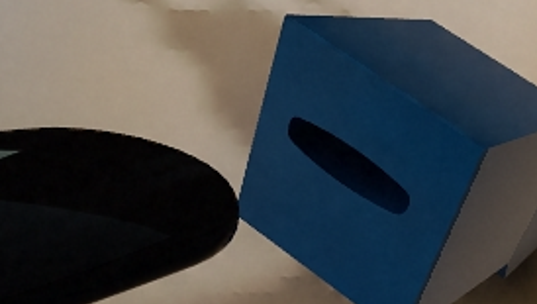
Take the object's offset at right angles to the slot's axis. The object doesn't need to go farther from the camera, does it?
Yes, it does.
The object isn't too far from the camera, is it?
No, it isn't.
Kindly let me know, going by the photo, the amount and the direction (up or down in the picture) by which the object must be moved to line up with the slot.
Down, 2.6 mm
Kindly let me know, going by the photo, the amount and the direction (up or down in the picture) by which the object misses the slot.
Up, 2.6 mm
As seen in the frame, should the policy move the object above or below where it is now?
Below
